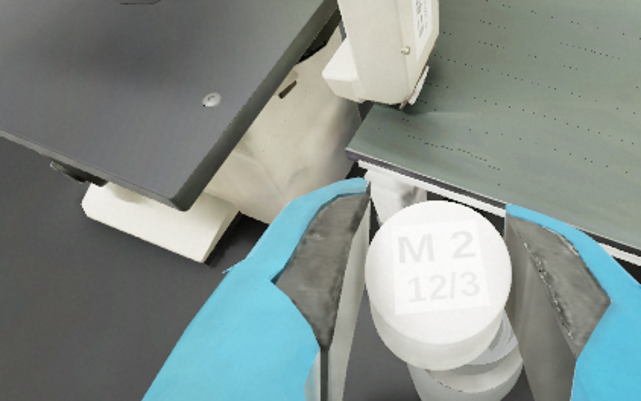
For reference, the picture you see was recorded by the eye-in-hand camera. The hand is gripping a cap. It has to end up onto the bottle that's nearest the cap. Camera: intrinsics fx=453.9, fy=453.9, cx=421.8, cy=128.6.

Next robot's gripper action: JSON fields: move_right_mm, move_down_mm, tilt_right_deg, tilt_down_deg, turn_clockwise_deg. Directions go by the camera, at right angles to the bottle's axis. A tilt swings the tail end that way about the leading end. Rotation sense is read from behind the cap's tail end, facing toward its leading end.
{"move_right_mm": 11.5, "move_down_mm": 1.1, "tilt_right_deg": -1, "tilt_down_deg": 3, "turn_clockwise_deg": 0}

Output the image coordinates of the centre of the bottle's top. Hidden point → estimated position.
(472,304)

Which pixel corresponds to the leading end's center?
(436,297)

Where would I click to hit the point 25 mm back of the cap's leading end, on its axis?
(437,266)

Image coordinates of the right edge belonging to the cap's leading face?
(502,296)

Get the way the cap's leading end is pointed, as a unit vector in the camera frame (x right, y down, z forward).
[0.01, 0.62, 0.78]

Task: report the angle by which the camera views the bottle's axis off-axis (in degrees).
14.5 deg

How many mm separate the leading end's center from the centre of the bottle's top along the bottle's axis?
Unclear from nearly end-on: roughly 0 to 11 mm. A look from the side would settle it.

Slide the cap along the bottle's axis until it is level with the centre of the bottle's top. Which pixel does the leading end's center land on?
(436,300)

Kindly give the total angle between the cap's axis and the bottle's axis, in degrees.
3.5 deg

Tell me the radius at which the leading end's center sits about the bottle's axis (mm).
11.6 mm
